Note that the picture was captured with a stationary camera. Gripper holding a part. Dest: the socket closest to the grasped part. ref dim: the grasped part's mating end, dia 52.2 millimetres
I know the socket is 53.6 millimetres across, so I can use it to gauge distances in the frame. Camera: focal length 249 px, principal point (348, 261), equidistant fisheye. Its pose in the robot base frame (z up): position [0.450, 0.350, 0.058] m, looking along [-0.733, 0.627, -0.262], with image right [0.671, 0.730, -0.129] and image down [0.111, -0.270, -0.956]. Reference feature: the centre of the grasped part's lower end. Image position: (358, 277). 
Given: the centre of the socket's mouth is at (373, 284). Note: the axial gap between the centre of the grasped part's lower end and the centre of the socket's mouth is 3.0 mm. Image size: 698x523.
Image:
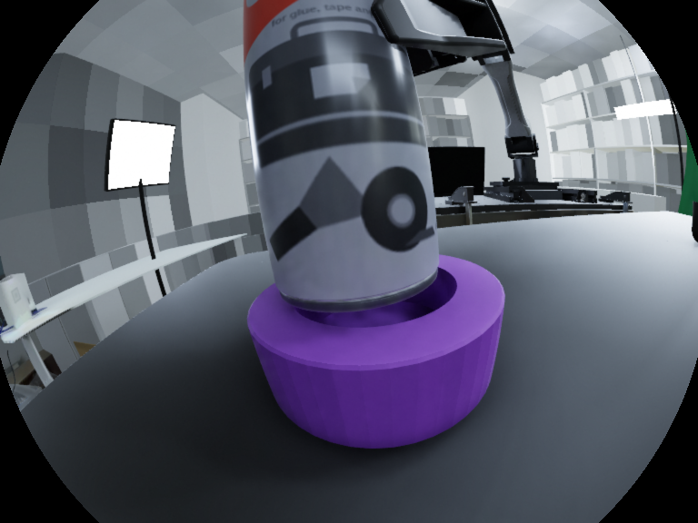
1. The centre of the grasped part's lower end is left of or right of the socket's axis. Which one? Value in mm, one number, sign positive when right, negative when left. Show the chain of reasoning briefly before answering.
Leading end at (358, 277), socket at (373, 284)
Gap along the axis ≈ 3.0 mm
Pushed straight in, it lands at (359, 285)
Its miss has a component of 14.5 px left
Scale that way ≈ 3.05 px/mm
Offset = 14.5 / 3.05 = 4.8 mm
=> -4.8
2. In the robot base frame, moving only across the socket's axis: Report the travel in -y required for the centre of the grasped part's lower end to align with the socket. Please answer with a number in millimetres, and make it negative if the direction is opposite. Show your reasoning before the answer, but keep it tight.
Move right ≈ 4.7 mm, along [0.69, 0.72, 0.00]
Move away from the camera ≈ -0.5 mm, along [-0.72, 0.69, 0.00]
y: 4.7 × 0.72 + -0.5 × 0.69 = 3.0 mm
=> -3.0
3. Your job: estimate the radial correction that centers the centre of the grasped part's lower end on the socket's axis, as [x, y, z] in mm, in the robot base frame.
[3.7, 3.0, 0.0]
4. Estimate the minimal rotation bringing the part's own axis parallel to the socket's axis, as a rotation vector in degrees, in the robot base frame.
[0, 1, 0]
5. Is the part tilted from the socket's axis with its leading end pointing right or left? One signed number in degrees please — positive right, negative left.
1
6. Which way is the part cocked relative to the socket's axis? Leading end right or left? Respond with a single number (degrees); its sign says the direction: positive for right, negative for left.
1
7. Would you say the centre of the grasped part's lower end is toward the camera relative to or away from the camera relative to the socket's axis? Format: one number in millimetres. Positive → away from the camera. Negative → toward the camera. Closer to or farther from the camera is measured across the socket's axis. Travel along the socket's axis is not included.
0.5
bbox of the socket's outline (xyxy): [291, 260, 456, 327]
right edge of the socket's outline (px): (451, 274)
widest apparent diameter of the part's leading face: 158 px
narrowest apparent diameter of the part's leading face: 54 px
